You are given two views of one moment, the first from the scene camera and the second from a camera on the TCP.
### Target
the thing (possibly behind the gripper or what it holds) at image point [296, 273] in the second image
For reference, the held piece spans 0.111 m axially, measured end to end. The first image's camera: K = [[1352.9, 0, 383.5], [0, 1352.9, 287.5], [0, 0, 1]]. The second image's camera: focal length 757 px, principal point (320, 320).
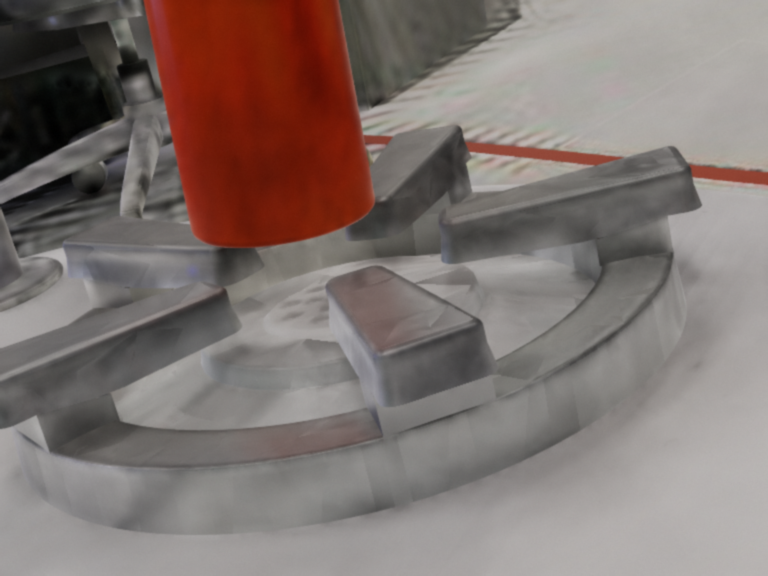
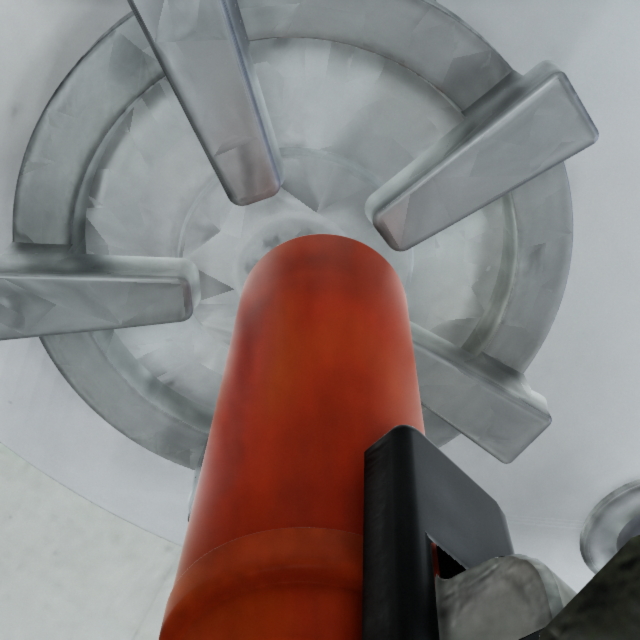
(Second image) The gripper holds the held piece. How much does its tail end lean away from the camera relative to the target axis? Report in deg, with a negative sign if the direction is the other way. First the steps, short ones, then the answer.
If it were straight, the held piece would be seen about 27° from end-on
It's seen about 28° from end-on
Its tail end leans 28 - 27 = 1° farther from the camera, so its leading end points closer to the camera
=> 1
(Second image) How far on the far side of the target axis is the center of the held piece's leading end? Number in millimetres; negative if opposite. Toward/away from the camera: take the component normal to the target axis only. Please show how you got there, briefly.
The second image: leading end at (323, 308), target at (296, 273)
The first image: leading end at (284, 219), target at (335, 298)
Let g be the gap along the axis, d the offset away from the second image's camera, and s the offset to the right in the second image
s ≈ 5.8 mm
In the second image it looks 7.6 mm out along the axis: 0.41 g + 0.91 d - 0.04 s = 7.6
In the first image it looks 17.1 mm out along the axis: 0.94 g + 0.33 d + 0.04 s = 17.1
Solving: g = 17.7 mm, d = 0.6 mm
=> 0.6
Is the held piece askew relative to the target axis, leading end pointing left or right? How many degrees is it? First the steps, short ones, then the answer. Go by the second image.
Leading end at (323, 308)
50 mm back along its center line: (311, 456)
If it were straight, that would be at (335, 452)
The difference has a component of 24.3 px left
At about 6.35 px/mm, that's 24.3 / 6.35 = 3.8 mm
Its tail end leans asin(3.8 / 50) = 4° that way, so its leading end points right
=> Right, 4°
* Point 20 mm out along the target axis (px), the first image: (310, 203)
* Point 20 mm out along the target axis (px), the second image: (296, 312)
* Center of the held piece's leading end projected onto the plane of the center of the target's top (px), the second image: (320, 275)
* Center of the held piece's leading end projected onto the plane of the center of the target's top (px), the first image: (306, 303)
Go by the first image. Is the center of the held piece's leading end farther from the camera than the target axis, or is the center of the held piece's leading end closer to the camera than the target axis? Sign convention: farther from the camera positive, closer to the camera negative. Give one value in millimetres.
1.4
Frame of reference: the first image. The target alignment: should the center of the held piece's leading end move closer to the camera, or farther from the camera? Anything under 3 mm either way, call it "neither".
neither
